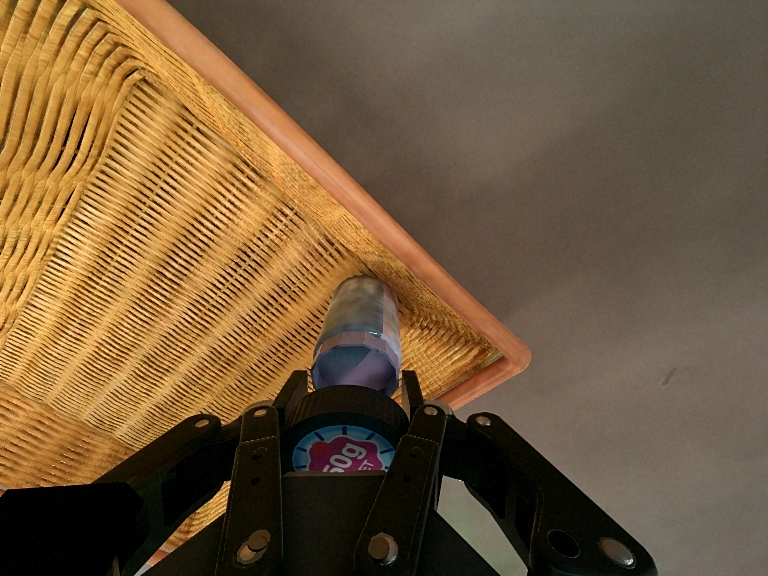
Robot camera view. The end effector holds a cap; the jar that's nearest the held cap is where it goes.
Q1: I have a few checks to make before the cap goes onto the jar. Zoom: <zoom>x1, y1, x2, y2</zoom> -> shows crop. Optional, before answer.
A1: <zoom>220, 290, 450, 520</zoom>
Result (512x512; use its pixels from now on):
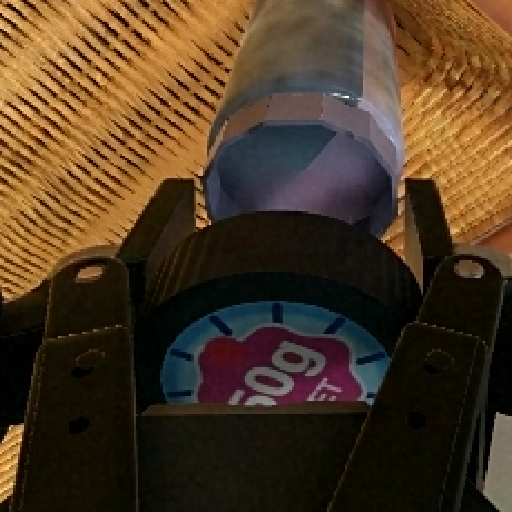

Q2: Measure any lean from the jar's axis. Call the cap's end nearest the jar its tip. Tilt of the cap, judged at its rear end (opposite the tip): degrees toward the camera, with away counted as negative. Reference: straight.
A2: 4°

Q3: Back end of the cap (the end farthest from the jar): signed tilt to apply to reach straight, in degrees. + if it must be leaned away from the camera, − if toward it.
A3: 4°

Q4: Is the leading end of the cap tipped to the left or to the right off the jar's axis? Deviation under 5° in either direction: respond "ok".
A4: ok

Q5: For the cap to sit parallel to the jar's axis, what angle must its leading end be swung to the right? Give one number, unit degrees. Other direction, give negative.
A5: 1

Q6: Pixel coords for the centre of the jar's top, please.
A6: [300, 198]

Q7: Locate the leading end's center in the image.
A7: [286, 316]

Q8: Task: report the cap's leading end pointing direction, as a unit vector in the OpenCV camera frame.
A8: [-0.01, -0.40, 0.92]

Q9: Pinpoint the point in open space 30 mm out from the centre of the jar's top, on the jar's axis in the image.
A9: [284, 316]

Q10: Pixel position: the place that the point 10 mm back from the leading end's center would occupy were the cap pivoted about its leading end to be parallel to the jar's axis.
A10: [279, 368]

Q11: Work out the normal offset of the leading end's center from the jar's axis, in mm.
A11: 0.6 mm
